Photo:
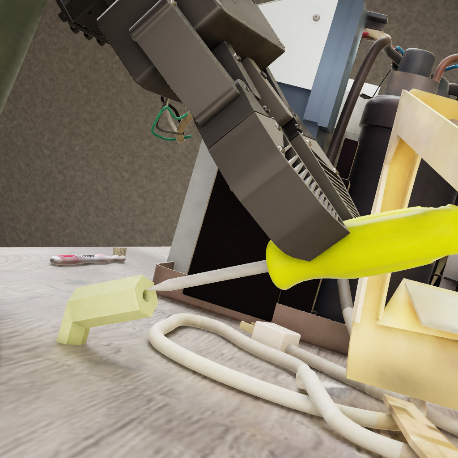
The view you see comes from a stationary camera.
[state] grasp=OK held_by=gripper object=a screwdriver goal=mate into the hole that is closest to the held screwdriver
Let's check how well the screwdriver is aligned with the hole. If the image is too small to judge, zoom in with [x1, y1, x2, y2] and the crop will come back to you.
[110, 230, 210, 330]
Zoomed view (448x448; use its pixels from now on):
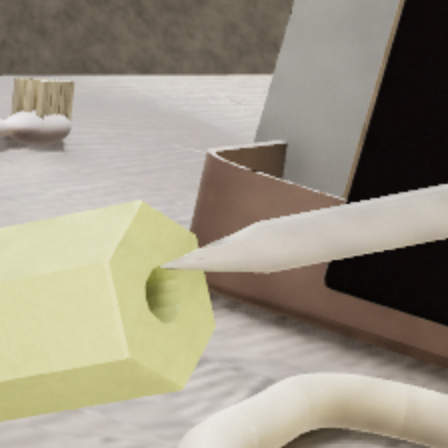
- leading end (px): (173,265)
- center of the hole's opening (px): (163,294)
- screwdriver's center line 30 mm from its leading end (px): (402,219)
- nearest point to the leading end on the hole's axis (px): (174,292)
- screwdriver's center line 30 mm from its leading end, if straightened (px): (401,221)
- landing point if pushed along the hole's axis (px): (162,267)
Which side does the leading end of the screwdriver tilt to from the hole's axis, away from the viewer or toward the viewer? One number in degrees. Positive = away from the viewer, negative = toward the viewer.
0
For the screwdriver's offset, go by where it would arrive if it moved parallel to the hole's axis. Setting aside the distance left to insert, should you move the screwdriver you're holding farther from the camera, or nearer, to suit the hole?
Nearer
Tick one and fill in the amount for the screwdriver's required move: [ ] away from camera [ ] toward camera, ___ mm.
Toward camera, 0.7 mm
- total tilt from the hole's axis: 0°
